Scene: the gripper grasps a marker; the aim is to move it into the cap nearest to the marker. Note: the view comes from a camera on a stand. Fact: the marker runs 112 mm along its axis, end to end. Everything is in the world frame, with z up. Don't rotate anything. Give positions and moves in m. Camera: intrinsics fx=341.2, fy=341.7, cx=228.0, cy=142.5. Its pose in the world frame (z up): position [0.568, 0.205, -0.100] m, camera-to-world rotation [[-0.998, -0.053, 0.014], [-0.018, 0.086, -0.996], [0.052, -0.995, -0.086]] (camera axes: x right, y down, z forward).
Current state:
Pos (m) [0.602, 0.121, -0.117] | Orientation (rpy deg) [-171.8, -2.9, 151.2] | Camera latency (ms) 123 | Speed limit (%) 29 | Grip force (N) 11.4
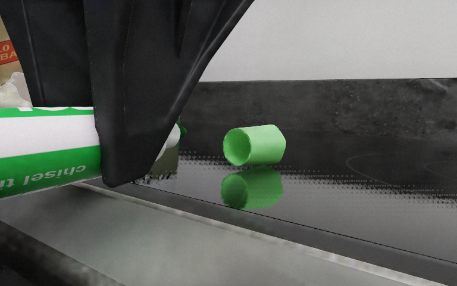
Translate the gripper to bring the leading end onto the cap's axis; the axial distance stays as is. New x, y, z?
[0.604, 0.120, -0.124]
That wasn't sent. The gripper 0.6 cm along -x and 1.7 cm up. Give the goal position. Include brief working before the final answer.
Now at [0.602, 0.121, -0.117]
Move by [-0.006, 0.000, 0.017]
x: 0.602 - 0.006 = 0.596
y: 0.121 + 0.000 = 0.121
z: -0.117 + 0.017 = -0.100
=> [0.596, 0.121, -0.100]
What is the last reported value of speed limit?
29%
